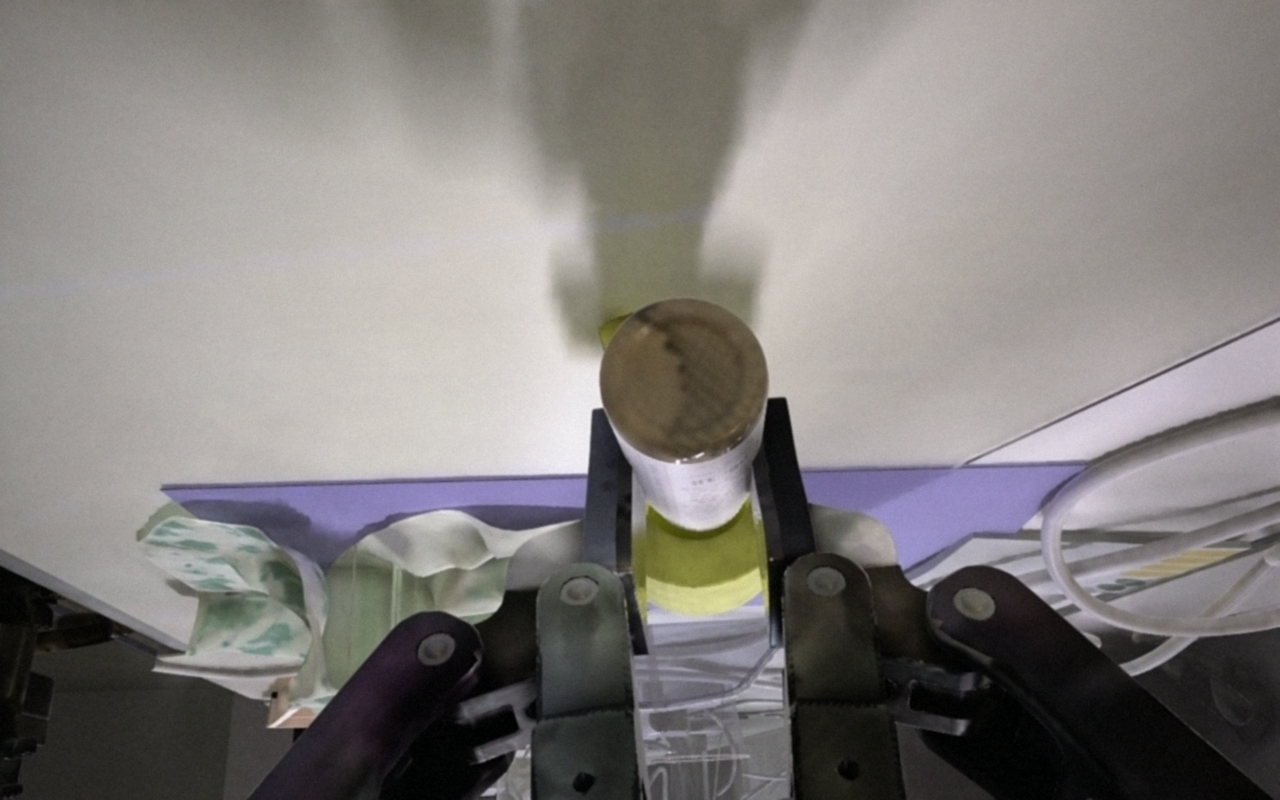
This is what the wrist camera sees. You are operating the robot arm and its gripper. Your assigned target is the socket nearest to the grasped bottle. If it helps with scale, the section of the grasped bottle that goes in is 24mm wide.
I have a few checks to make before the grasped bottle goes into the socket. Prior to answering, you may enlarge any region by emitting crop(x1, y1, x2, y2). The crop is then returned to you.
crop(530, 280, 860, 610)
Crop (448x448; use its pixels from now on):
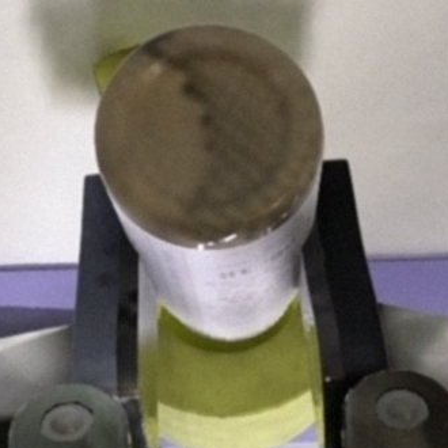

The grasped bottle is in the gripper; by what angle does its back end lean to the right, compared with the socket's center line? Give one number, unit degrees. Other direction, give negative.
-1

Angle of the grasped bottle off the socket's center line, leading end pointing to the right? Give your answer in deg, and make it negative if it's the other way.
1

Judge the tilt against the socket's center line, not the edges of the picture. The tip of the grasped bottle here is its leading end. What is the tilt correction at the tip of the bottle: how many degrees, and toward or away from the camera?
5° toward the camera

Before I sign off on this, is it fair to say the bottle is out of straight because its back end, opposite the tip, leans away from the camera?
No

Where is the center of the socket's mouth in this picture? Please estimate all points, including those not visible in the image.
x=223, y=275

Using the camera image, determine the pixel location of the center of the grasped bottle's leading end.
x=228, y=274

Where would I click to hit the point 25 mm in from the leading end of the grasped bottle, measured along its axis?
x=223, y=237

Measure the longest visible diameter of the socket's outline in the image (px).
157 px

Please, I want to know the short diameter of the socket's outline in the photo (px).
151 px

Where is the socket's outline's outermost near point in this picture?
x=228, y=353

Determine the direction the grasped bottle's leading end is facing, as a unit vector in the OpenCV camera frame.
[0.08, 0.28, 0.96]

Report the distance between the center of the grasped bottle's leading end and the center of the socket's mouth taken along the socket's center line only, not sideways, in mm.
1 mm

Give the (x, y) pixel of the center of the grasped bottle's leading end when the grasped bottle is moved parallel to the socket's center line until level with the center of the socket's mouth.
x=228, y=277

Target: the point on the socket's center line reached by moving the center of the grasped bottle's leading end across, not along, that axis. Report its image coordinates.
x=223, y=273

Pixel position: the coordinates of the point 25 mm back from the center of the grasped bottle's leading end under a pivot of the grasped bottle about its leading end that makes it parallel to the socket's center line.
x=225, y=222

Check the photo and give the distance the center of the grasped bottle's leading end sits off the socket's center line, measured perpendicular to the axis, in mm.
1 mm
